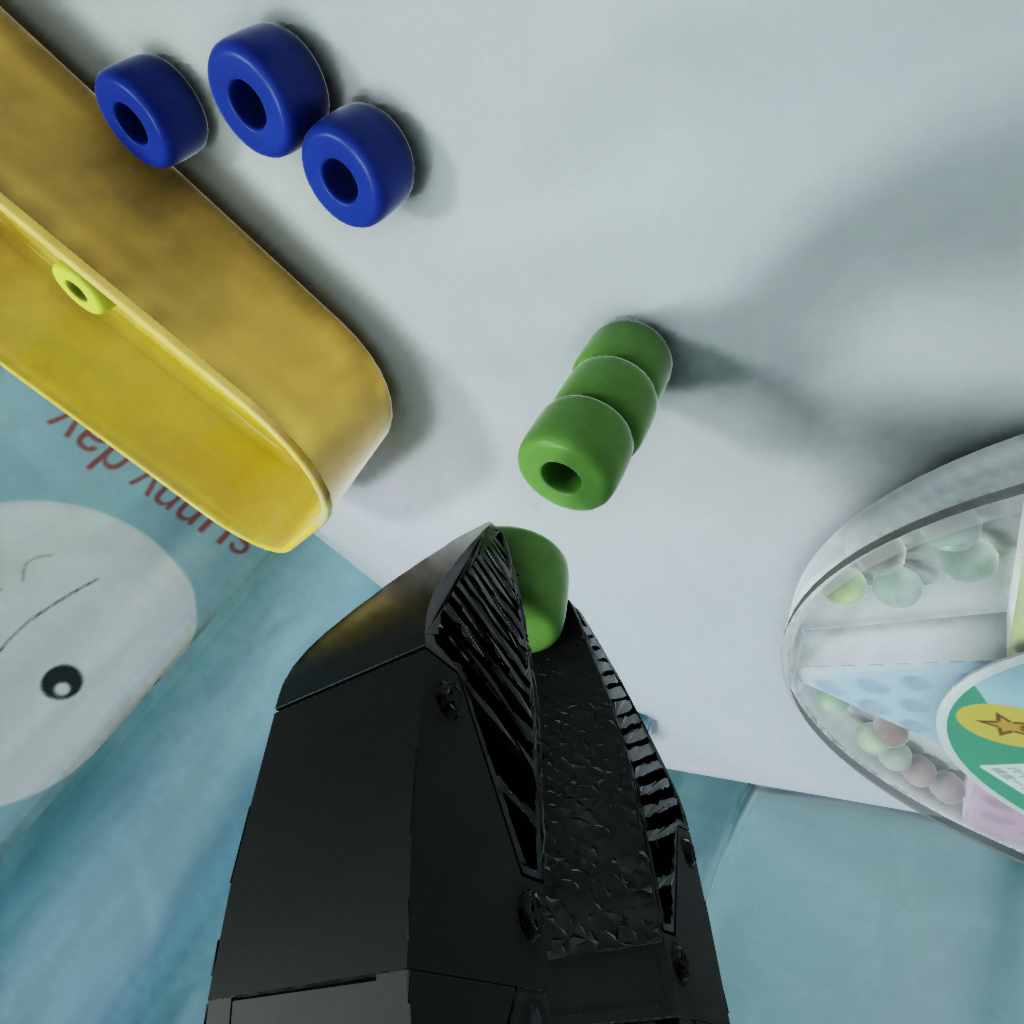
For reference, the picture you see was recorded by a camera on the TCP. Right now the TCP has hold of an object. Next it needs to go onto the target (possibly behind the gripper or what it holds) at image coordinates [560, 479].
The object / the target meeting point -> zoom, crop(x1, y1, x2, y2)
crop(440, 440, 690, 690)
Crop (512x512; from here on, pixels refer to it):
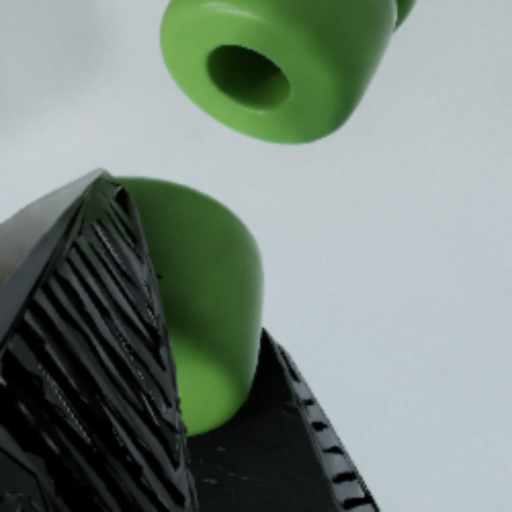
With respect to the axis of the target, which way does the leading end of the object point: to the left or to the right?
Left
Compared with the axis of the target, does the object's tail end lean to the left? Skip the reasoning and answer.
No
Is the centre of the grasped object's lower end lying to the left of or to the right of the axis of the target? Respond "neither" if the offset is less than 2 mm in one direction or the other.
neither
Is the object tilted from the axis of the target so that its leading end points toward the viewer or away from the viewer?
Away
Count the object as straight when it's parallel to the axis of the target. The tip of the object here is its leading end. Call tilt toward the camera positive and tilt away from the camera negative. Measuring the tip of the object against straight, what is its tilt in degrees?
-10°
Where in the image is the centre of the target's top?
[247, 80]
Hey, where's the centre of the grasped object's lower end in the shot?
[147, 240]
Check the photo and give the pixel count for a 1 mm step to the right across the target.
7.9
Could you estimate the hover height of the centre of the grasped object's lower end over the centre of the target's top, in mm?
27 mm
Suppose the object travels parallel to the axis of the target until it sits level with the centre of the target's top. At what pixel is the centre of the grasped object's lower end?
[242, 79]
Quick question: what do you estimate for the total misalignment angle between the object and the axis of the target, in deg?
19°
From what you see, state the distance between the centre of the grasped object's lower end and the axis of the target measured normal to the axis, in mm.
1 mm
